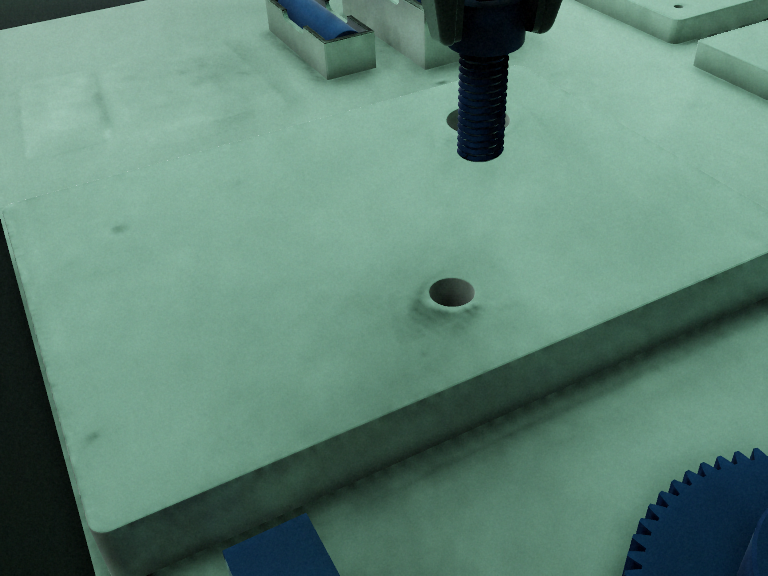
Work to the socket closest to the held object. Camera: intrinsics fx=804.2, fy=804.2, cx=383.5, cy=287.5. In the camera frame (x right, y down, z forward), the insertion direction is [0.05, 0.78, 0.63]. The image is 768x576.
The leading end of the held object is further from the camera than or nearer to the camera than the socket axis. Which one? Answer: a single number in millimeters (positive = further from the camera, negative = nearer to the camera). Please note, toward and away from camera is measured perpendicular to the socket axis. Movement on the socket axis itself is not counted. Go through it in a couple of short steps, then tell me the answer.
Bottom at (480, 151), socket at (452, 291)
Gap along the axis ≈ 30.2 mm
Pushed straight in, it lands at (475, 285)
Its miss has a component of 6.5 px further from the camera
Scale that way ≈ 3.15 px/mm
Offset = 6.5 / 3.15 = 2.1 mm
Final answer: 2.1

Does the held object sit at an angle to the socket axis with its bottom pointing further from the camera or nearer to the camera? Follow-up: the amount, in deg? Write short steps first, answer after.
Bottom at (480, 151)
20 mm back along its center line: (484, 42)
If it were straight, that would be at (483, 41)
The difference has a component of 0.5 px nearer to the camera
At about 2.42 px/mm, that's 0.5 / 2.42 = 0.2 mm
Its top leans asin(0.2 / 20) = 1° that way, so its bottom points further from the camera
Final answer: further, 1 degree

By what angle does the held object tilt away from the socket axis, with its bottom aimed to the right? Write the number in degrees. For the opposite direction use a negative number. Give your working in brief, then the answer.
Bottom at (480, 151)
20 mm back along its center line: (484, 42)
If it were straight, that would be at (483, 41)
The difference has a component of 0.7 px to the right
At about 6.27 px/mm, that's 0.7 / 6.27 = 0.1 mm
Its top leans asin(0.1 / 20) = 0° that way
Final answer: 0

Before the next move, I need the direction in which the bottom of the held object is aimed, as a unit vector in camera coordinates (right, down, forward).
[0.04, 0.77, 0.63]
